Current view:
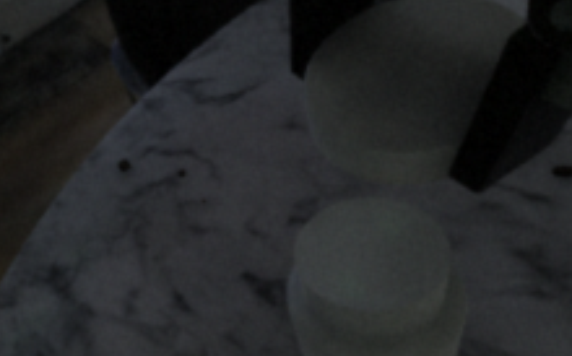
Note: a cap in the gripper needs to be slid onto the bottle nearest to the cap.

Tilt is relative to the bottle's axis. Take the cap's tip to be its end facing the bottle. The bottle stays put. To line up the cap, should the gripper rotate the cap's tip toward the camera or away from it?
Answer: Rotate the tip 13° toward the camera.
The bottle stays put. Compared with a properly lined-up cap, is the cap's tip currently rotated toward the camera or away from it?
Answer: The tip is rotated 13° away from the camera.
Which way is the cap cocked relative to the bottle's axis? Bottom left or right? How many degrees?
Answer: Left, 1°
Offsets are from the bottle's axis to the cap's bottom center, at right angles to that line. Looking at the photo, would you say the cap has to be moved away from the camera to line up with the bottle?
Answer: No
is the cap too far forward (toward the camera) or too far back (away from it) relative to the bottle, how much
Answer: too far back, 20.3 mm
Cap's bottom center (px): [407, 104]
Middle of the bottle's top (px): [367, 248]
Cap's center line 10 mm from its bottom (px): [409, 77]
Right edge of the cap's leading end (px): [526, 90]
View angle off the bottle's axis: 36°
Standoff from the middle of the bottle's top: 34.1 mm
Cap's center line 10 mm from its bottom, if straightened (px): [408, 70]
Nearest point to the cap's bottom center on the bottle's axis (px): [361, 165]
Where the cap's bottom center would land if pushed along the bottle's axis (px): [404, 194]
